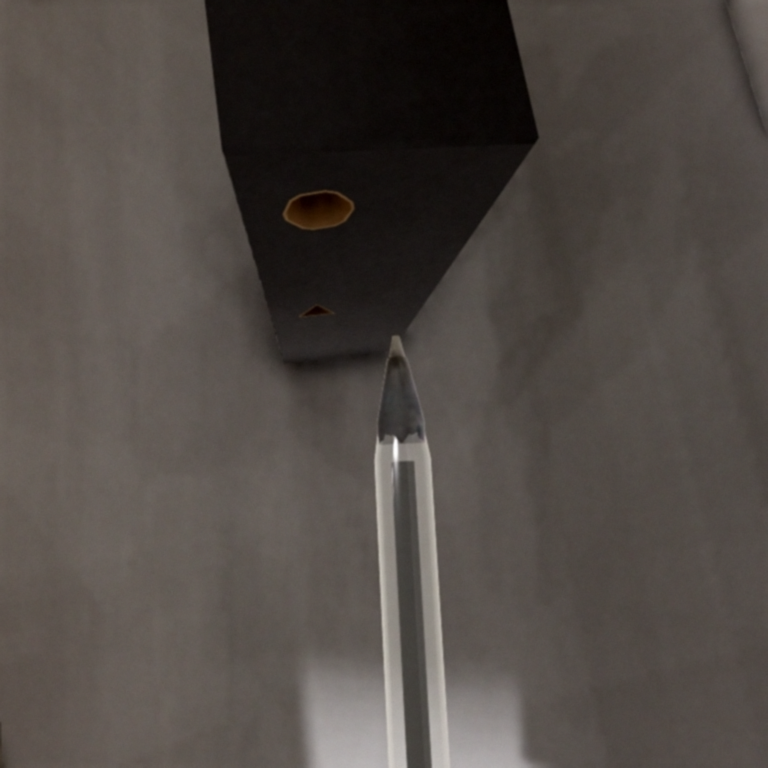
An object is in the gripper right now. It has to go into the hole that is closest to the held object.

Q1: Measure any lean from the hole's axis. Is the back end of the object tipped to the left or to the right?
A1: left
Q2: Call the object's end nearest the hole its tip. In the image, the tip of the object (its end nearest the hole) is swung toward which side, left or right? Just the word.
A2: right
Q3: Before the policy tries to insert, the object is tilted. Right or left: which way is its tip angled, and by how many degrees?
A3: Right, 6 degrees
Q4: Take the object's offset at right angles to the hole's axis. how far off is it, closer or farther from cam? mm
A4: farther, 2.7 mm
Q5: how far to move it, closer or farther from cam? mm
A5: closer, 2.7 mm
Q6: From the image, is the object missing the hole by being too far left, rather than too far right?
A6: No
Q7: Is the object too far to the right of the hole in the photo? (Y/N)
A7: Y
